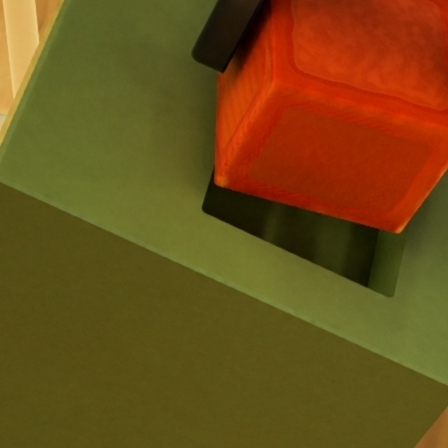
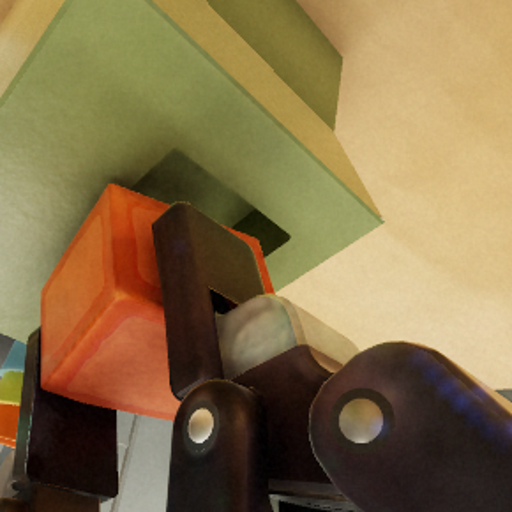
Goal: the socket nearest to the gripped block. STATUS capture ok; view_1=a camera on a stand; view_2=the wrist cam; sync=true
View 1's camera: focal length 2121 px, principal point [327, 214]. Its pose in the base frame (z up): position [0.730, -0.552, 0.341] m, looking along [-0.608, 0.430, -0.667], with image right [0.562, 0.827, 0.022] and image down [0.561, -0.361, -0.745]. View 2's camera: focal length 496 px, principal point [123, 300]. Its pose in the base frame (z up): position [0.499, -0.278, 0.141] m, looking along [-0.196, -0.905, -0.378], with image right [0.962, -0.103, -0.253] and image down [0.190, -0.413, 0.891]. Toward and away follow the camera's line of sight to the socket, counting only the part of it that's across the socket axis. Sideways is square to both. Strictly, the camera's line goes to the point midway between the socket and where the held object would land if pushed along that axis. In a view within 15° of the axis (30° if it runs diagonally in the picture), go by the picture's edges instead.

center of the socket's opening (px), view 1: [316, 183]
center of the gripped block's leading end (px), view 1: [307, 133]
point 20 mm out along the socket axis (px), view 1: [362, 113]
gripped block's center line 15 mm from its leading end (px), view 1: [339, 83]
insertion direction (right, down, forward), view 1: [-0.42, 0.62, 0.67]
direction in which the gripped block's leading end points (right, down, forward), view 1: [-0.39, 0.59, 0.71]
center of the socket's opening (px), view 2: [175, 246]
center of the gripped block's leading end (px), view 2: [144, 265]
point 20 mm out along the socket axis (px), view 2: [184, 311]
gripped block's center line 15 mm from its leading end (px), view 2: [150, 317]
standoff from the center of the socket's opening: 5 mm
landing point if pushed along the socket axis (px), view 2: [143, 249]
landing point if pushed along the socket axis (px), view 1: [295, 152]

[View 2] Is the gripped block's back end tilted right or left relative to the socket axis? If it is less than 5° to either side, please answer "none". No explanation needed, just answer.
none

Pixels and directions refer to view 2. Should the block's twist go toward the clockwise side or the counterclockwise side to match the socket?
clockwise

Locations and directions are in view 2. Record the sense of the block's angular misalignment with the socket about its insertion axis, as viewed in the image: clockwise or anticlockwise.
anticlockwise

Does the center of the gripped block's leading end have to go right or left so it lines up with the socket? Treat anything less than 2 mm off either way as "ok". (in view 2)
right

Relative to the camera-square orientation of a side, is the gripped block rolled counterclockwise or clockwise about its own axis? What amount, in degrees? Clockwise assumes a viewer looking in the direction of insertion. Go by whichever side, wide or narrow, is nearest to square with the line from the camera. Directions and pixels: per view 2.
clockwise, 33.5°

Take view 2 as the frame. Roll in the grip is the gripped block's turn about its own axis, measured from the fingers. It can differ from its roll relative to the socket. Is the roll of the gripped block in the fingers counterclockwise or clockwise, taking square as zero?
counterclockwise

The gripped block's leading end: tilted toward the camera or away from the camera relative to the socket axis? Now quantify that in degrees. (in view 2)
toward, 2.8°
